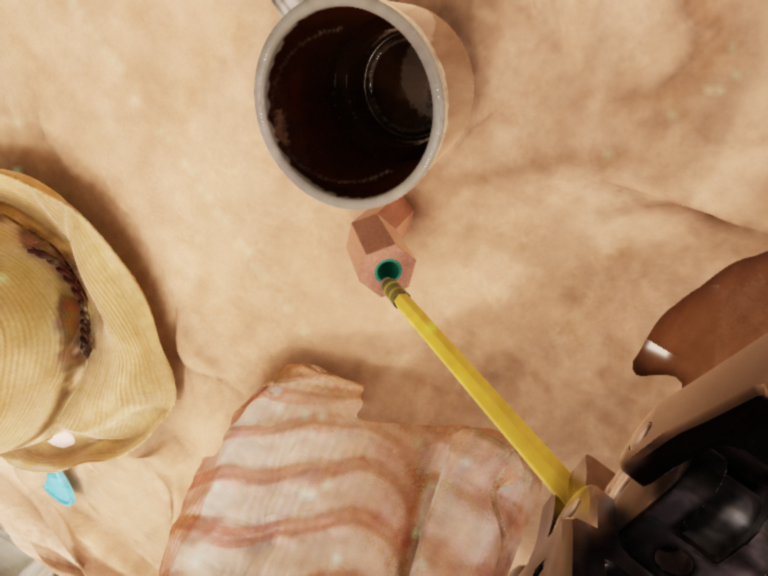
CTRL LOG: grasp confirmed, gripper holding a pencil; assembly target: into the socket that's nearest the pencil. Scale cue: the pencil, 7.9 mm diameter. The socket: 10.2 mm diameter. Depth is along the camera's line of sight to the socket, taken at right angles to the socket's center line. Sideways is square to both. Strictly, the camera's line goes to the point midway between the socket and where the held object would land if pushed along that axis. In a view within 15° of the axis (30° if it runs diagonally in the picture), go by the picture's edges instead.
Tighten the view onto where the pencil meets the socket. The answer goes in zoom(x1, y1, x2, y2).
zoom(320, 250, 420, 350)
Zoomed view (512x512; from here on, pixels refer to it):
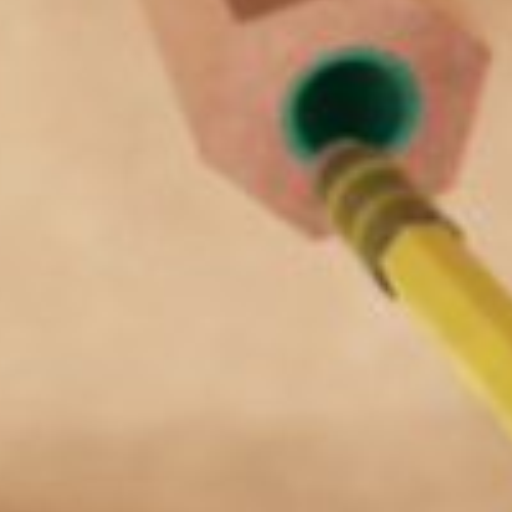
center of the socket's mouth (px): [349, 110]
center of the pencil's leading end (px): [339, 167]
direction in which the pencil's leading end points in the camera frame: [-0.36, -0.43, 0.83]
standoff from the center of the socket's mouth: 9.8 mm
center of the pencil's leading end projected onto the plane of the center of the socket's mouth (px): [314, 115]
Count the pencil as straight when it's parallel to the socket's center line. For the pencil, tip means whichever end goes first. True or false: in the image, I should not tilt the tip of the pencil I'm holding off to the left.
True
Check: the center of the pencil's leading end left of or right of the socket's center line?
left
